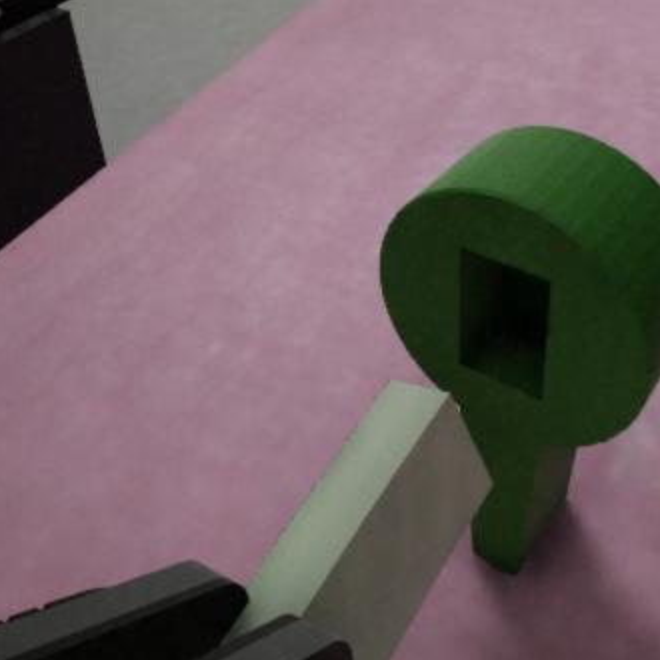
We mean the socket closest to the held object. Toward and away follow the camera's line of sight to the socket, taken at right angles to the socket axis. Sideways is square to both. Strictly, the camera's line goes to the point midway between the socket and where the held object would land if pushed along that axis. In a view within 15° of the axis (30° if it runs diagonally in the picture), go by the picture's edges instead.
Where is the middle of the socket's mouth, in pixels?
(501, 325)

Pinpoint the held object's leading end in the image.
(442, 432)

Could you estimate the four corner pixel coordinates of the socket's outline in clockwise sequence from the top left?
(459, 246), (550, 281), (542, 401), (459, 363)

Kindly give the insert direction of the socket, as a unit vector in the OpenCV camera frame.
[0.57, -0.44, 0.70]

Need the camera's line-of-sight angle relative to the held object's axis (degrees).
64.2

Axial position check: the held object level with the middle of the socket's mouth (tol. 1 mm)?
no

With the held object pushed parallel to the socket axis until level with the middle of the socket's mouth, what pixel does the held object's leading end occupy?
(517, 340)

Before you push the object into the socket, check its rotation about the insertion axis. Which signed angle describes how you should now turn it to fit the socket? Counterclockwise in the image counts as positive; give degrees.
-15.0°

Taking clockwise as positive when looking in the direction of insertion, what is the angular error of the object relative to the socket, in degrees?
-15.0°

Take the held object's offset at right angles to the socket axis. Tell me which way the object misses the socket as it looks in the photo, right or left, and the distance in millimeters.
Right, 3.3 millimeters

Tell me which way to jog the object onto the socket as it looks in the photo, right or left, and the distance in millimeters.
Left, 3.3 millimeters

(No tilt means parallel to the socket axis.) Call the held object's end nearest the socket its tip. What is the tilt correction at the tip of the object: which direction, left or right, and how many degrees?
Right, 8.1°

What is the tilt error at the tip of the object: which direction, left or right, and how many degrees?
Left, 8.1°

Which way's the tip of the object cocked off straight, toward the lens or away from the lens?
Toward

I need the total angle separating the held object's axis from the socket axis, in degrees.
11.2
